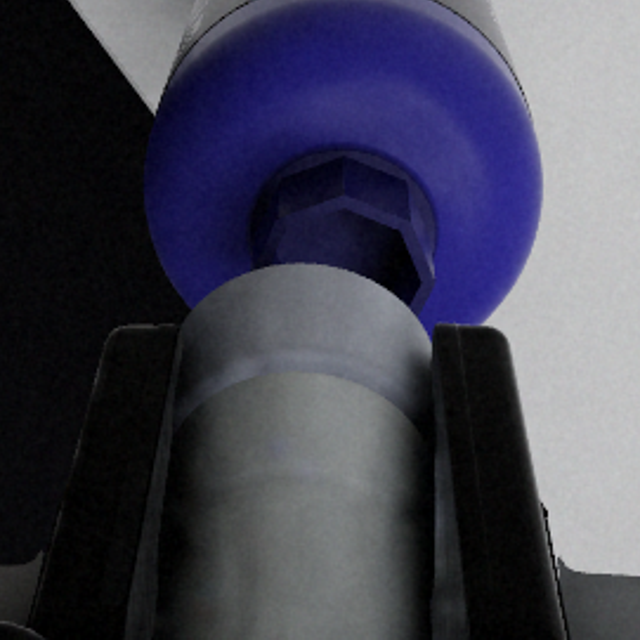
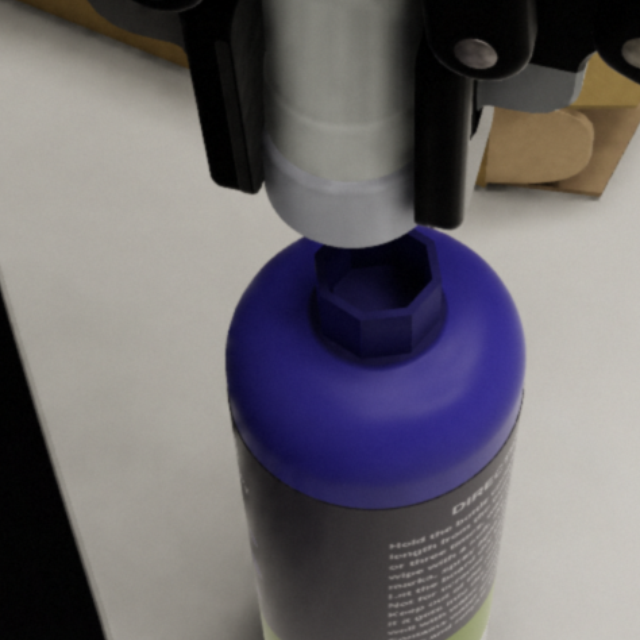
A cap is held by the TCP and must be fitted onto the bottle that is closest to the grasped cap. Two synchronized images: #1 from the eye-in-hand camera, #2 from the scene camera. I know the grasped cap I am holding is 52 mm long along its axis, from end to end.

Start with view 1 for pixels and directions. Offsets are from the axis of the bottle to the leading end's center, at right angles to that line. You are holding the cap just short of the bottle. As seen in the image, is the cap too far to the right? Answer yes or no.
No
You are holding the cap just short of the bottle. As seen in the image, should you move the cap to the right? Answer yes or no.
Yes
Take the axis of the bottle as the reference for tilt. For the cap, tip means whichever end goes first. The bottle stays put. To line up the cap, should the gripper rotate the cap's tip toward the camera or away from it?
Rotate the tip 5° away from the camera.
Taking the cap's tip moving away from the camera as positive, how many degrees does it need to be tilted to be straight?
5°
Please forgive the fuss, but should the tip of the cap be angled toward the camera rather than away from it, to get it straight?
No
